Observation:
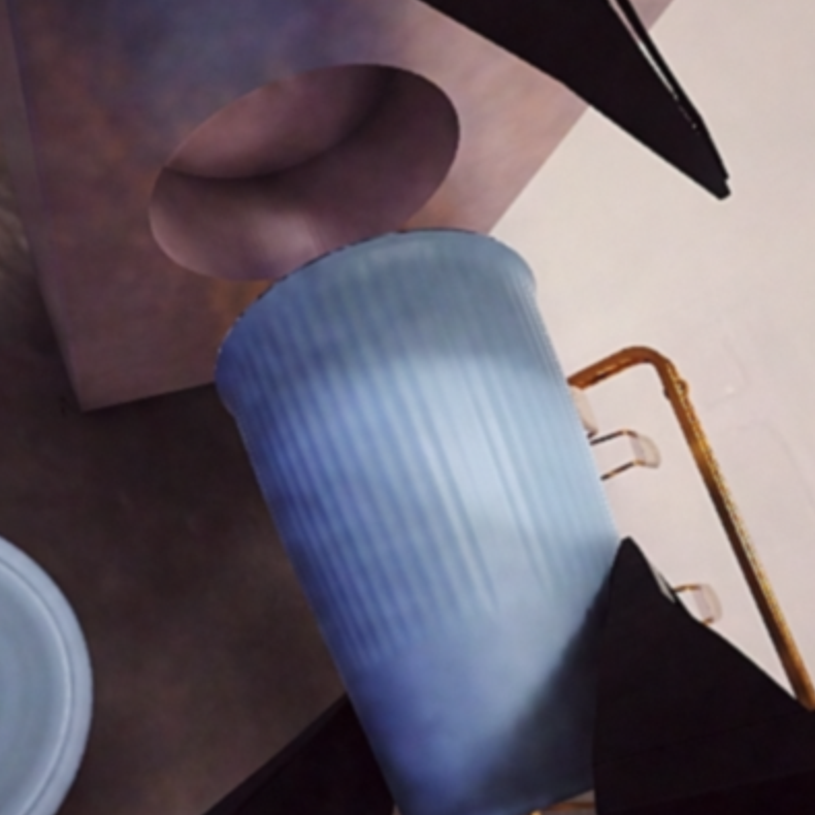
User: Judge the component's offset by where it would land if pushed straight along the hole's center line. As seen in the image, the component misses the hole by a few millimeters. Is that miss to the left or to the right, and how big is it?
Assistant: To the right, 0.9 mm
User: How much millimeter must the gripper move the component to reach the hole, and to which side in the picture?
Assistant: 0.9 mm to the left
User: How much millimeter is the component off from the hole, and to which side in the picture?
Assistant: 0.9 mm to the right
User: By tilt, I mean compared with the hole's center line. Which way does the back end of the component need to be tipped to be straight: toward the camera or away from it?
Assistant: The back end needs to be tipped away from the camera.
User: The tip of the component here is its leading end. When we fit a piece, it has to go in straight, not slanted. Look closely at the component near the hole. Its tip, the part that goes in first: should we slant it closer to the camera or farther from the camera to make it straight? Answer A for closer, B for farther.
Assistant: A
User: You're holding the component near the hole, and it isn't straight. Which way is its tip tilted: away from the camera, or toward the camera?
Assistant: away
